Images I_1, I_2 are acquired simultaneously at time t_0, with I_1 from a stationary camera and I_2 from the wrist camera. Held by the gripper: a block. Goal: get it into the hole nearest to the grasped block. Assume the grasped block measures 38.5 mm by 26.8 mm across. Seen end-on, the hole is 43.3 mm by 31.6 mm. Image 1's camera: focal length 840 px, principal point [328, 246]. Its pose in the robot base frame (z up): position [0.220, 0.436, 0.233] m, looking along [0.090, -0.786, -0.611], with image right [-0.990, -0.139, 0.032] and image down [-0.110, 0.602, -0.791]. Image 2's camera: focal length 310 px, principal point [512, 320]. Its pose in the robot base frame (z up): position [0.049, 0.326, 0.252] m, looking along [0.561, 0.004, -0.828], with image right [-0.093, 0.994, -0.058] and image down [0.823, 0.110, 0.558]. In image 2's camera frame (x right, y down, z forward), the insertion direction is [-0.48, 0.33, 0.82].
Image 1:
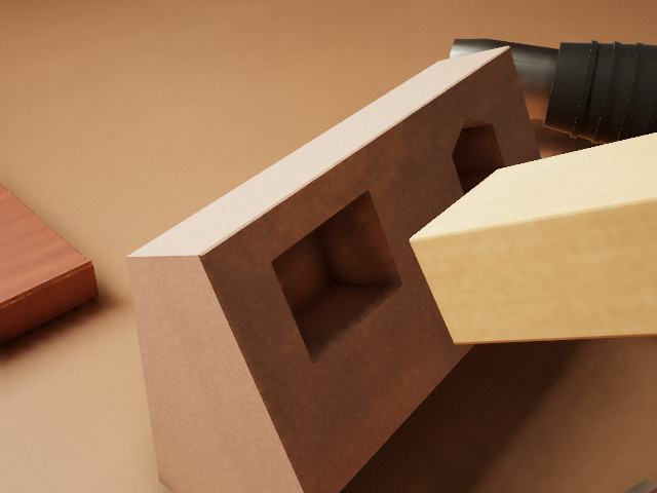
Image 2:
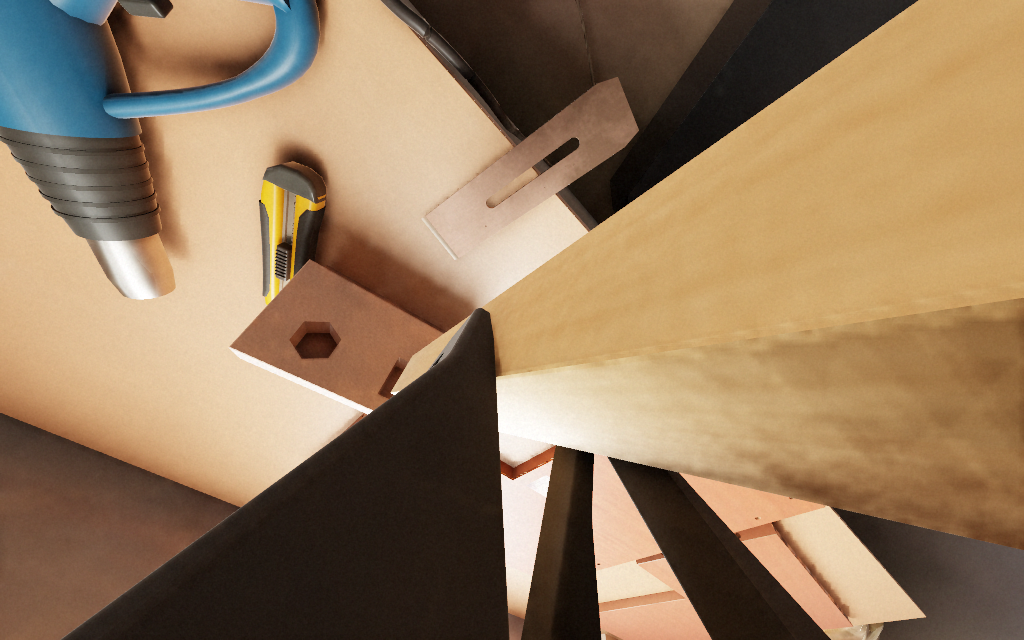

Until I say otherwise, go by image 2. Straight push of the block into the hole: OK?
No. Tilt the block's rear end 7 degrees up in the image, pivoting on its leading end. Shift the block 7 mm up in the image. Then push it straight in.
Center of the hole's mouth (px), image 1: [341, 274]
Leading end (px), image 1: [476, 253]
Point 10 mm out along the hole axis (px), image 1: [368, 274]
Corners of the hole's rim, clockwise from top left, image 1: [270, 261], [368, 189], [402, 284], [313, 365]
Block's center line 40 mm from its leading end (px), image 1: [635, 230]
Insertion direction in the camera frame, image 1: [-0.72, 0.02, 0.70]
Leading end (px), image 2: [428, 387]
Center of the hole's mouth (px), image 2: [414, 387]
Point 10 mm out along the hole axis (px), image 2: [417, 385]
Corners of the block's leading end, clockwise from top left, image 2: [412, 355], [463, 382], [444, 419], [390, 392]
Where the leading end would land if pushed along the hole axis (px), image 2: [412, 396]
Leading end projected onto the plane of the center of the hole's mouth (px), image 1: [328, 256]
